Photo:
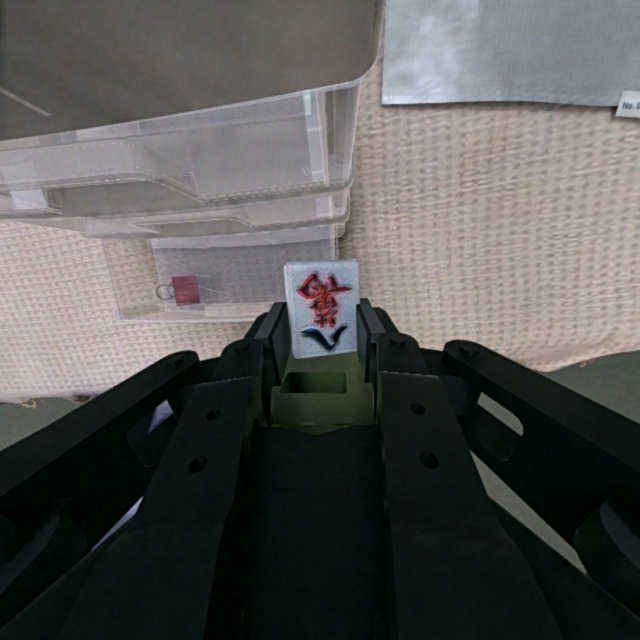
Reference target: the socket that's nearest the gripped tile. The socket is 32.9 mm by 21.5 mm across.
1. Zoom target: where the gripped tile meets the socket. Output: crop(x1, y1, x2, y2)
crop(210, 200, 420, 410)
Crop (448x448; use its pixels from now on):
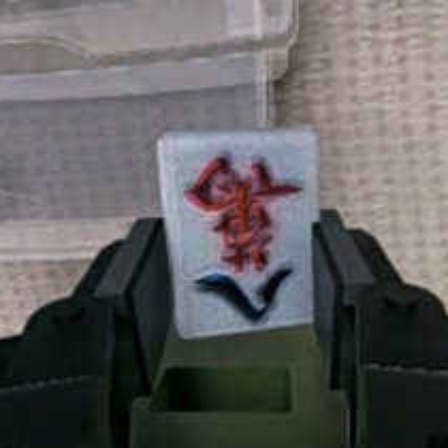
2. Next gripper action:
Twist the gripped tile 17 degrees clockwise, as seen from its rear end. Shift the gripped tile 5.4 mm left. Then guide it straight in.
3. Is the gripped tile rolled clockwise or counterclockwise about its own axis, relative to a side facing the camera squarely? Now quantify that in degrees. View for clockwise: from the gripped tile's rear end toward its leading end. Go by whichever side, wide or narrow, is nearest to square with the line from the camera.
12 degrees counterclockwise
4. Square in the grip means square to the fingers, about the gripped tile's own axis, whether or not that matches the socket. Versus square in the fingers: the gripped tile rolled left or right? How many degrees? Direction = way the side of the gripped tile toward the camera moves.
14 degrees right
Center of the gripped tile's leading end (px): (242, 317)
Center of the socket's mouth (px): (223, 387)
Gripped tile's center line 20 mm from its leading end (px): (238, 234)
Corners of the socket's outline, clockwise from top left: (167, 367), (289, 367), (292, 413), (145, 411)
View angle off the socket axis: 61 degrees
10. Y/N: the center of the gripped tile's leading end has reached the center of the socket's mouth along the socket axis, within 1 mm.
No
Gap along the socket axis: 17.8 mm
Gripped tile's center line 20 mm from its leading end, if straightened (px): (239, 234)
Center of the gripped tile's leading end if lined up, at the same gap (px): (219, 319)
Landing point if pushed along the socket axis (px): (245, 386)
